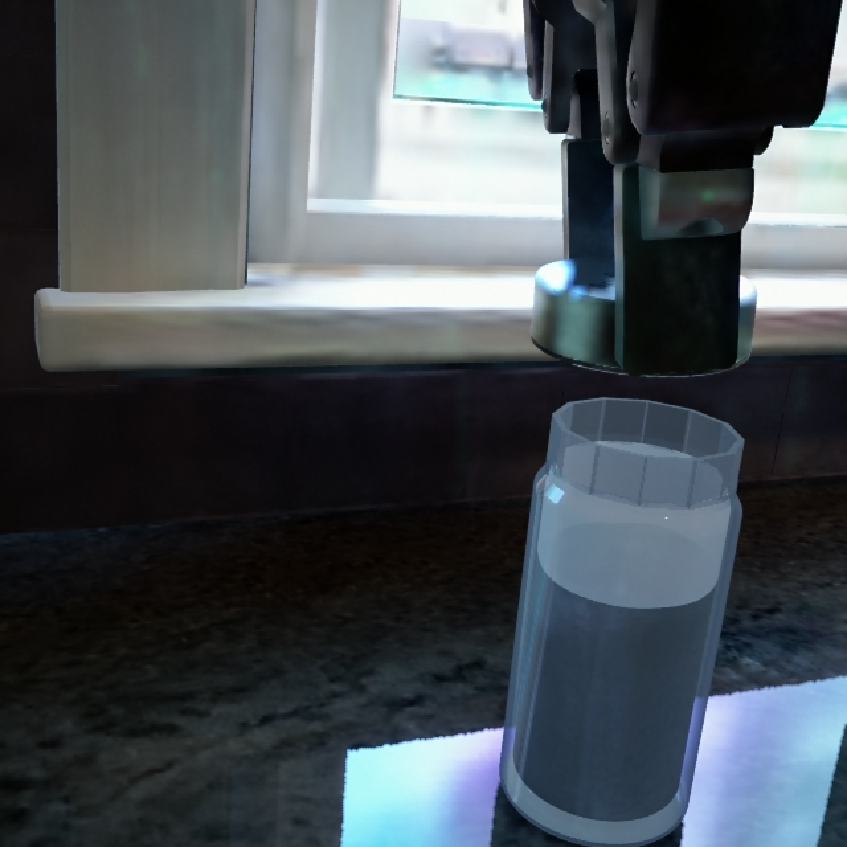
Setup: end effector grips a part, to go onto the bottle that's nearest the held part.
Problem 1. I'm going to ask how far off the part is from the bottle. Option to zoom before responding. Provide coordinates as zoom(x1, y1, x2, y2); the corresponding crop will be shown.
zoom(370, 220, 800, 650)
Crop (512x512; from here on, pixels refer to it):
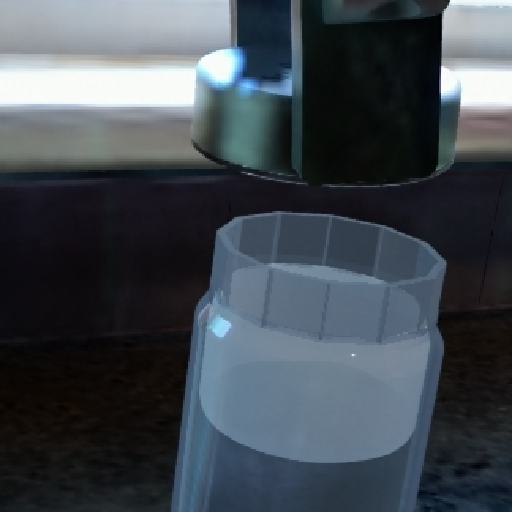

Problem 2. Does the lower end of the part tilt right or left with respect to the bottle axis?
Right

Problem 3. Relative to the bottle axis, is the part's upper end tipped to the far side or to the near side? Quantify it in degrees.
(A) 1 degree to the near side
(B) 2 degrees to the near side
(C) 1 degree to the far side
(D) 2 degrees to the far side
B

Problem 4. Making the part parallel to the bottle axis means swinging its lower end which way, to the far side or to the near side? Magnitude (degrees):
2 degrees to the near side

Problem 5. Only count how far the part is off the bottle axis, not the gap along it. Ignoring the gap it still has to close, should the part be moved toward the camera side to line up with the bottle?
Yes

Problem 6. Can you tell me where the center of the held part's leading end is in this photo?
[320, 148]

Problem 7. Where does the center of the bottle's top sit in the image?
[330, 246]

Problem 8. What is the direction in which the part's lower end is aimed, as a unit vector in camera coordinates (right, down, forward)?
[-0.03, 0.94, 0.35]

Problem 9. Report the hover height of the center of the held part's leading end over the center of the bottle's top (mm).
15.1

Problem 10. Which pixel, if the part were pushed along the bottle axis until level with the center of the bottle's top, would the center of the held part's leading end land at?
[308, 230]
